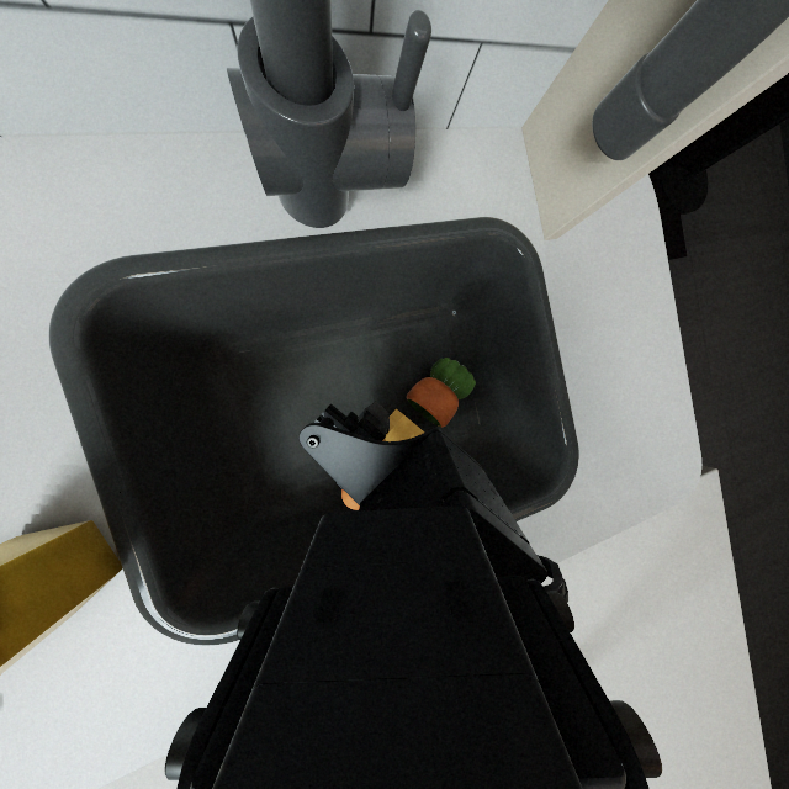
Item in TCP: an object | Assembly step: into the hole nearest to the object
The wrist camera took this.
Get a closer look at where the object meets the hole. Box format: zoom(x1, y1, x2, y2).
zoom(340, 320, 550, 530)
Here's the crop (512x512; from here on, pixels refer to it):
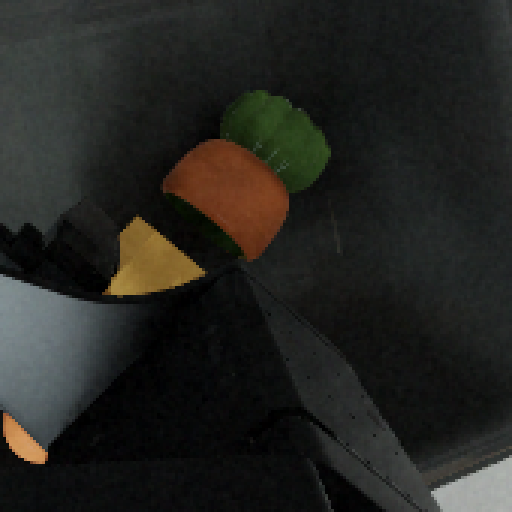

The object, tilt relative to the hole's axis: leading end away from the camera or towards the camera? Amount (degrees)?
towards, 6°

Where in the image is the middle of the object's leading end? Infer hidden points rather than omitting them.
(180, 251)

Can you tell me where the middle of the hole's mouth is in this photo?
(204, 224)

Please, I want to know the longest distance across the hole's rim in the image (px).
102 px

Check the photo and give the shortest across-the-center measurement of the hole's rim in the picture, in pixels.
17 px

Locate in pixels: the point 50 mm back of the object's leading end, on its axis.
(61, 398)

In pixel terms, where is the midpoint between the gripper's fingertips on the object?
(139, 290)

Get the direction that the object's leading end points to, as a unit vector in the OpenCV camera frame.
[0.64, -0.77, 0.05]

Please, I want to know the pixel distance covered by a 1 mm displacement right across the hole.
3.4

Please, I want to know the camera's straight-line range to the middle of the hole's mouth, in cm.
17.4 cm

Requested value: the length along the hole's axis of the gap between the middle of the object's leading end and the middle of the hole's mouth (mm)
12.4 mm

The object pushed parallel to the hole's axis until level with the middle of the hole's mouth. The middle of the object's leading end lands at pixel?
(209, 216)
